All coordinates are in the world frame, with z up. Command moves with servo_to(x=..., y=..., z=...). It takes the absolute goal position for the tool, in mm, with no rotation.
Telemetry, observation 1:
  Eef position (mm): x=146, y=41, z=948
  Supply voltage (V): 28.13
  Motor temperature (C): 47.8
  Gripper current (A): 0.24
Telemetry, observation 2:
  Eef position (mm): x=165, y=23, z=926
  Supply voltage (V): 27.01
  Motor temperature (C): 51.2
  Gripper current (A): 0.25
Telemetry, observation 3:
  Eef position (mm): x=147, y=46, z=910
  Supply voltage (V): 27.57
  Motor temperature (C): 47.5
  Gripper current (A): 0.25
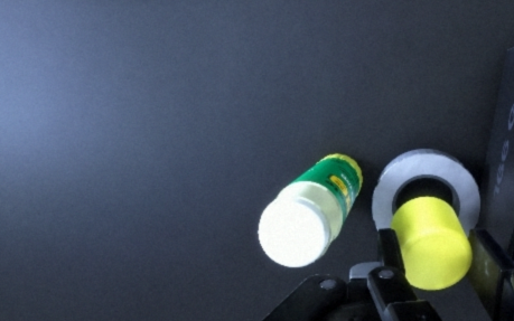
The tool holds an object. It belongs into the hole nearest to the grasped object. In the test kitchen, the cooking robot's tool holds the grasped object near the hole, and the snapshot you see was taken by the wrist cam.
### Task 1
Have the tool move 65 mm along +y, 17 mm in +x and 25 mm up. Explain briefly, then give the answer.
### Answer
Now at x=147, y=46, z=910
Move by x=17, y=65, z=25
x: 147 + 17 = 164
y: 46 + 65 = 111
z: 910 + 25 = 935
Answer: servo_to(x=164, y=111, z=935)
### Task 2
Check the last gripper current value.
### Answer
0.25 A
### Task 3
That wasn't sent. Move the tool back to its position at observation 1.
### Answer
servo_to(x=146, y=41, z=948)
